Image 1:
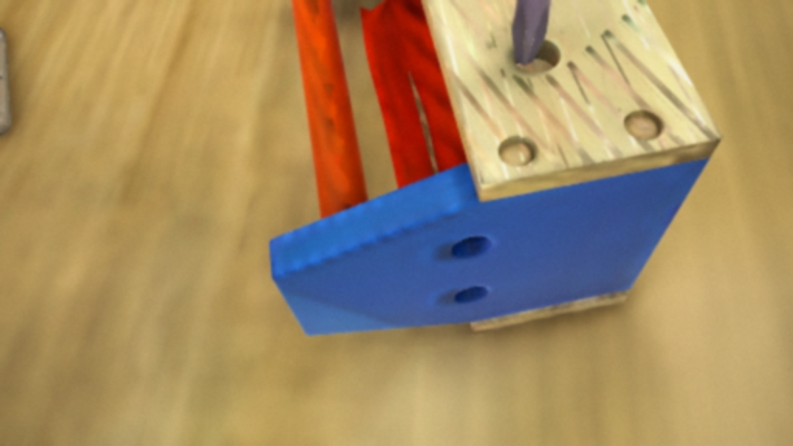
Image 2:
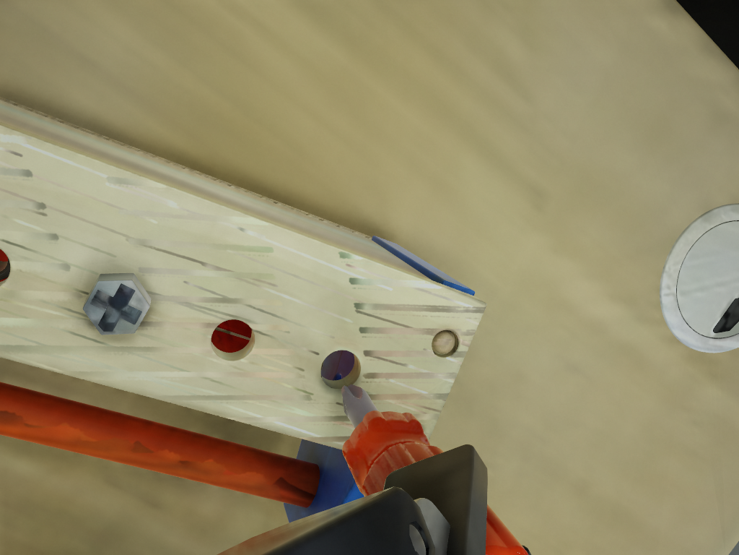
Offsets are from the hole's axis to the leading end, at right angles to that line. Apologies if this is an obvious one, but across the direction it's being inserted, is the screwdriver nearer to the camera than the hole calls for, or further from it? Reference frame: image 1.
nearer
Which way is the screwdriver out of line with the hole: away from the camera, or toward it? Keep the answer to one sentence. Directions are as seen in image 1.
It is out of line toward the camera.
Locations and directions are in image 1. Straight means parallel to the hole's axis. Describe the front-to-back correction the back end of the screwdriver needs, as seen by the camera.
Leaning toward the camera
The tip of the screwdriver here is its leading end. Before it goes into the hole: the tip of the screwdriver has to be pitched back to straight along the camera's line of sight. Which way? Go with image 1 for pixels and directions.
Away from the lens
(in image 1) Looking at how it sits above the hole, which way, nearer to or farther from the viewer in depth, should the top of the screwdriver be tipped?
Toward the viewer
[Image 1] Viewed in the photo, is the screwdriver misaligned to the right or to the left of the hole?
Left
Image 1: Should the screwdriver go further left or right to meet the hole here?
right
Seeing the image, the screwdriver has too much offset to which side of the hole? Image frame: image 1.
The left
